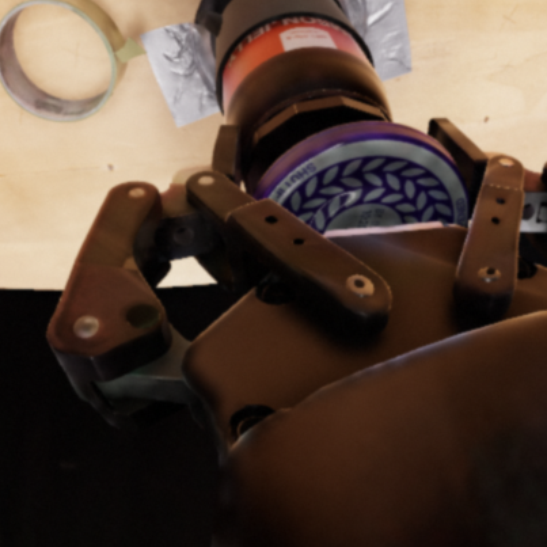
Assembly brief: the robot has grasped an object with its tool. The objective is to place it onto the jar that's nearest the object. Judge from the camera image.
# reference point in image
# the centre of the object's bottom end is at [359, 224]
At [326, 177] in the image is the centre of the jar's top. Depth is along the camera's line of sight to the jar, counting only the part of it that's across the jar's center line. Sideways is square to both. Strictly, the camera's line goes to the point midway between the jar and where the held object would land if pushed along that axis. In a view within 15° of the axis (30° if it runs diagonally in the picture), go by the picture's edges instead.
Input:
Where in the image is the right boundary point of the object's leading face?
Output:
[462, 185]

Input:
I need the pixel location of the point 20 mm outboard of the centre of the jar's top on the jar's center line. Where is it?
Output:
[338, 216]

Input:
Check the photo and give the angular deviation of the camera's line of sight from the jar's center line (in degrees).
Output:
42°

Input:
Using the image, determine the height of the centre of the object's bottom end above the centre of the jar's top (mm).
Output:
31.8 mm

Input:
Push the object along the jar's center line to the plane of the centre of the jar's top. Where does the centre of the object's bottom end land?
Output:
[336, 160]

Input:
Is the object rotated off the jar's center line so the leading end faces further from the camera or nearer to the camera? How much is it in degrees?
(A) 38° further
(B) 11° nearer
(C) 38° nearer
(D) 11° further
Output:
D

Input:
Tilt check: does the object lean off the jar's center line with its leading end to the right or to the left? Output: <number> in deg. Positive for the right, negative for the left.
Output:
0

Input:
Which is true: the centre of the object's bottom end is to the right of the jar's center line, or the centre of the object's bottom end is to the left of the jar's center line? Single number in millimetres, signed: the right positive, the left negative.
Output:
+5.3

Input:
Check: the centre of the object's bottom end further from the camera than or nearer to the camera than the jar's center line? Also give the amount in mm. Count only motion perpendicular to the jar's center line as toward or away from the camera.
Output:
Nearer, 6.3 mm

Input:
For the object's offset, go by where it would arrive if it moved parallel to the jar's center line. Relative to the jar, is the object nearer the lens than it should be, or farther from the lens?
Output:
Nearer
